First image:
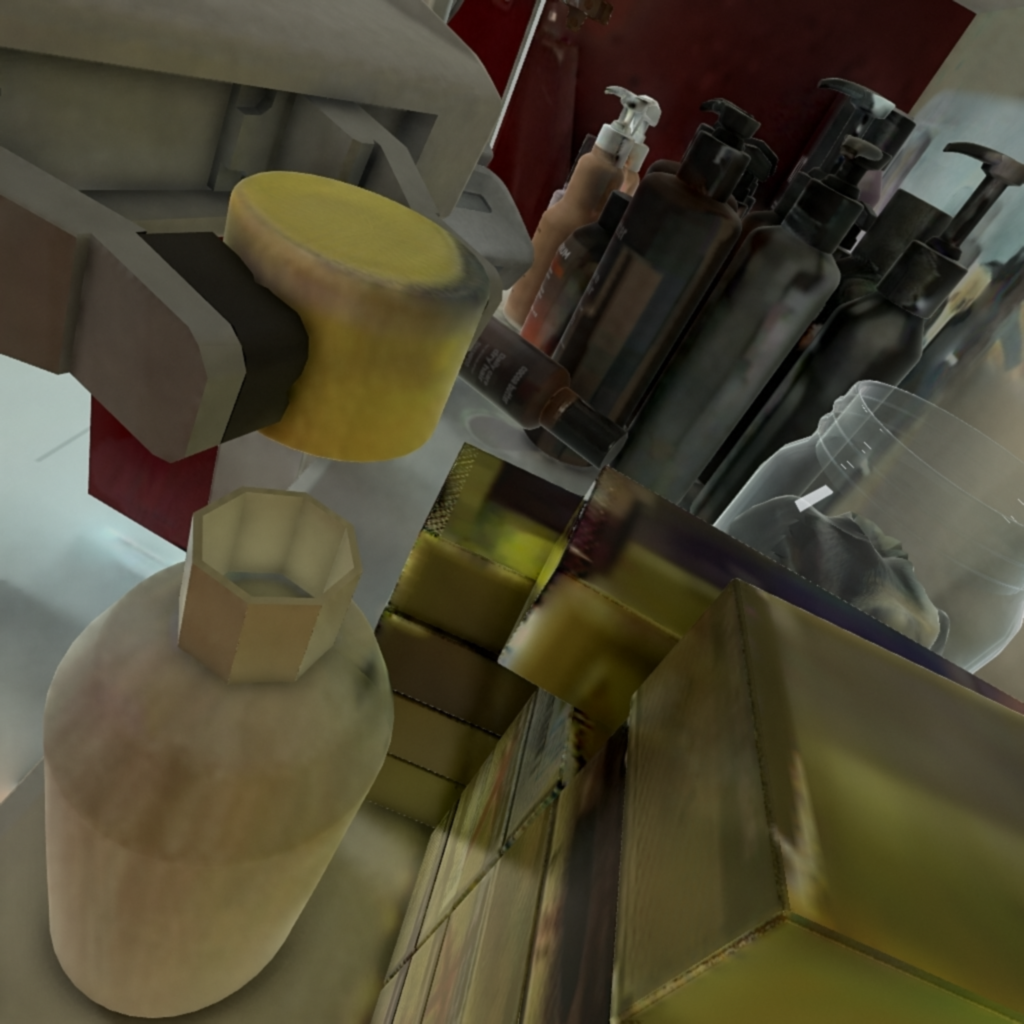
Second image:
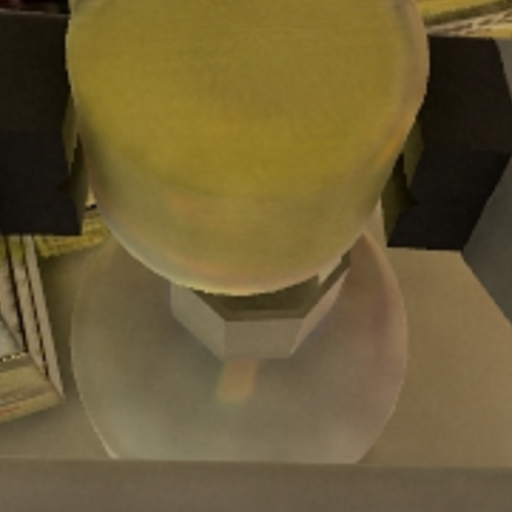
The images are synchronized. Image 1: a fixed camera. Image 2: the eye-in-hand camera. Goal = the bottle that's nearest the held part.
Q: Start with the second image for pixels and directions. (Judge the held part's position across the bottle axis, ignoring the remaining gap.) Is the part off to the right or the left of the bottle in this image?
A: The left
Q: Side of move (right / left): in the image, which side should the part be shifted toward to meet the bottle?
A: Right
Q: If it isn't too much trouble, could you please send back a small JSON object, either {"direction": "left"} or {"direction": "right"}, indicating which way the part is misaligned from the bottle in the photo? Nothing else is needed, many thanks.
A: {"direction": "left"}
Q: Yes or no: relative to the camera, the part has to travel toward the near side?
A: No
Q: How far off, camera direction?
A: 2.9 mm too close to the camera.
